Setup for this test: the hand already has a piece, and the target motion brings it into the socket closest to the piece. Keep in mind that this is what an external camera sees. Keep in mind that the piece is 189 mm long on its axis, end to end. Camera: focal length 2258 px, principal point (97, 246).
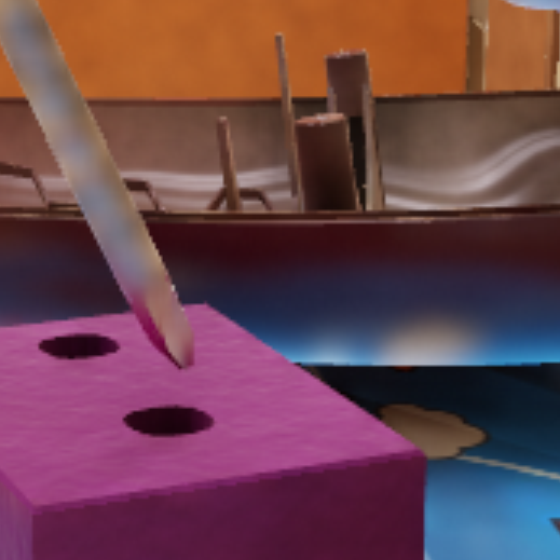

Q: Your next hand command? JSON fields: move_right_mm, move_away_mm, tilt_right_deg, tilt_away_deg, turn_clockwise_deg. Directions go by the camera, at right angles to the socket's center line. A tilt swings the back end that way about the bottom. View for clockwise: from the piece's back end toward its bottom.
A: {"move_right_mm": -1.8, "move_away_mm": -0.7, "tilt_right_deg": 23, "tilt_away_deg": 11, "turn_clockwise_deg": 0}
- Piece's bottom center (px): (186, 367)
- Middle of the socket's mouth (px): (169, 420)
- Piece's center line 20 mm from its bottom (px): (105, 200)
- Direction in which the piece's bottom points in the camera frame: [0.41, 0.82, 0.39]
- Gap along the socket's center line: 5.3 mm
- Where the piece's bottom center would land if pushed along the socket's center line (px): (186, 418)
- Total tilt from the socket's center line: 25 degrees
